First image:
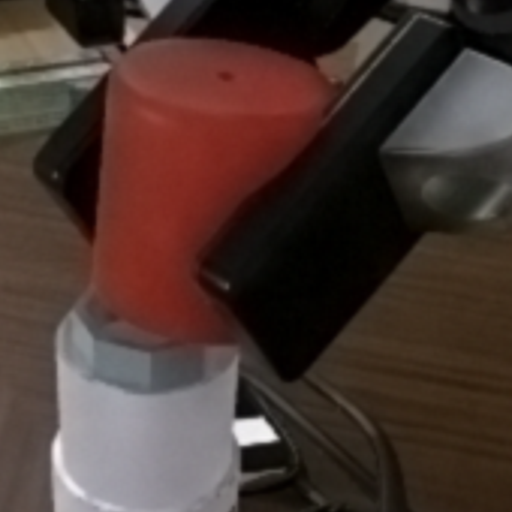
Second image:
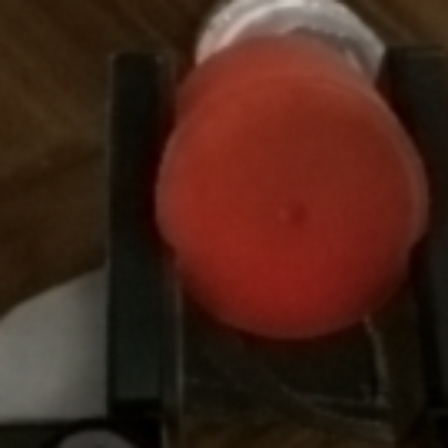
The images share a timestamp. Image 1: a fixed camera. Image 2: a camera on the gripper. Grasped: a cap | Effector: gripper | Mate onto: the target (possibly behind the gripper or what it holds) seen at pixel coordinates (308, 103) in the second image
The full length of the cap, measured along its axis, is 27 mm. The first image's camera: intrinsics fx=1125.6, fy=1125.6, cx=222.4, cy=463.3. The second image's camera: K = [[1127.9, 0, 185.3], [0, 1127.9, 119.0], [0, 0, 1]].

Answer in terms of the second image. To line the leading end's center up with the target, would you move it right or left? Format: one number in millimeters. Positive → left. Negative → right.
-4.3
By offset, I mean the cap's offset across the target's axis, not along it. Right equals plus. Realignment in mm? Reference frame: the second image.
4.3 mm
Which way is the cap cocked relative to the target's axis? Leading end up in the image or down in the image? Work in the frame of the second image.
up
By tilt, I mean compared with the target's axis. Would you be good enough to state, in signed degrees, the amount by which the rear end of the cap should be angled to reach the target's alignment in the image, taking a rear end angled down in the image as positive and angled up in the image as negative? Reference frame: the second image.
-6°
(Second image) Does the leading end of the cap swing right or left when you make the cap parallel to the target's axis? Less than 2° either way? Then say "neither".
neither
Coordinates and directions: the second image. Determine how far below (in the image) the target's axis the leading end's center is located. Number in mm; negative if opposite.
4.6
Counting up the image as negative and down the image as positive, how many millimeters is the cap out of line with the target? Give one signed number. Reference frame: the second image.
+4.6 mm
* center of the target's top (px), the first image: (148, 307)
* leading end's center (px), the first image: (199, 288)
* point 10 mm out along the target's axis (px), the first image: (149, 237)
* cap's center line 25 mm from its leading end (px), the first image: (227, 89)
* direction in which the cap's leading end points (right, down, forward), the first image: [-0.14, 0.78, 0.61]
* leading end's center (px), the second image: (274, 145)
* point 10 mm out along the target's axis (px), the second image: (318, 113)
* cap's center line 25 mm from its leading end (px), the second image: (292, 210)
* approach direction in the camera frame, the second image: [0.00, -0.12, 0.99]
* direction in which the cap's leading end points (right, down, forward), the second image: [0.01, -0.22, 0.97]
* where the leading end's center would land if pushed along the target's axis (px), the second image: (272, 141)
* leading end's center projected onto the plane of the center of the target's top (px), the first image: (198, 311)
